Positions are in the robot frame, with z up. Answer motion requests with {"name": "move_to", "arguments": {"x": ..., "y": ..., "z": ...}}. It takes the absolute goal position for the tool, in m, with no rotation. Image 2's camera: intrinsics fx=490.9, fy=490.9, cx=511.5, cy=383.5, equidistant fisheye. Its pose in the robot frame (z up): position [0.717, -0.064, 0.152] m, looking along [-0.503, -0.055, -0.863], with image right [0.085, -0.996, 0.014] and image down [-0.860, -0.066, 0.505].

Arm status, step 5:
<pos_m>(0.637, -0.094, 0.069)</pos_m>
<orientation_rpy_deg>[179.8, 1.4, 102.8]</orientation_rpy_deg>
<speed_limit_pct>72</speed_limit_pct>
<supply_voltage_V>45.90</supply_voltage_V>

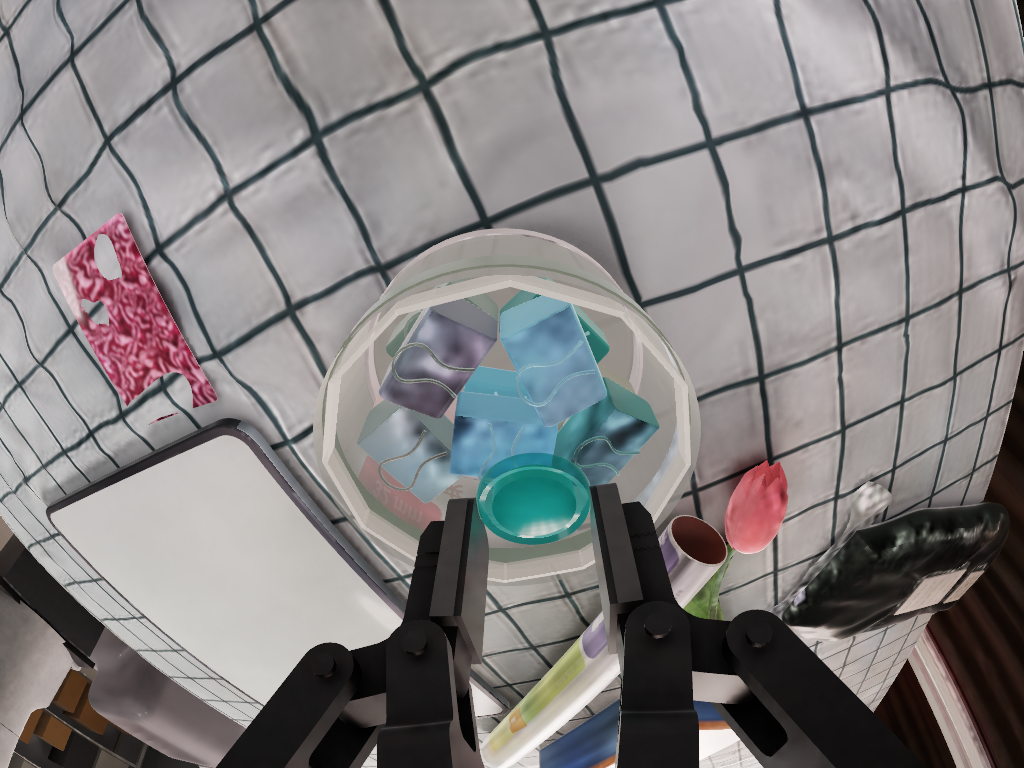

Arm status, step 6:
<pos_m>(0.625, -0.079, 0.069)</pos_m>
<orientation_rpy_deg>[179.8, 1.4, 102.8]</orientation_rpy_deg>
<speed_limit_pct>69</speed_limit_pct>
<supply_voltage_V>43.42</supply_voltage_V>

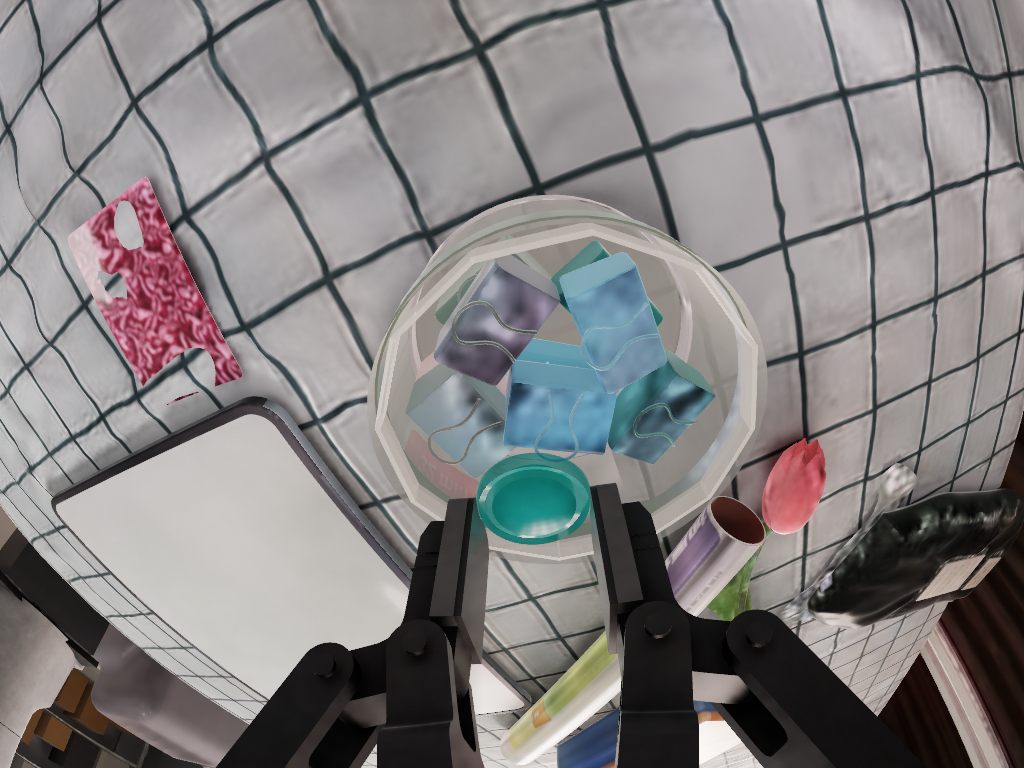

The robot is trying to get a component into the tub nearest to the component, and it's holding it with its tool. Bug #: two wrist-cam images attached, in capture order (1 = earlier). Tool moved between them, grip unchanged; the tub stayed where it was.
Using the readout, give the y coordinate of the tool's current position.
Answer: -0.079
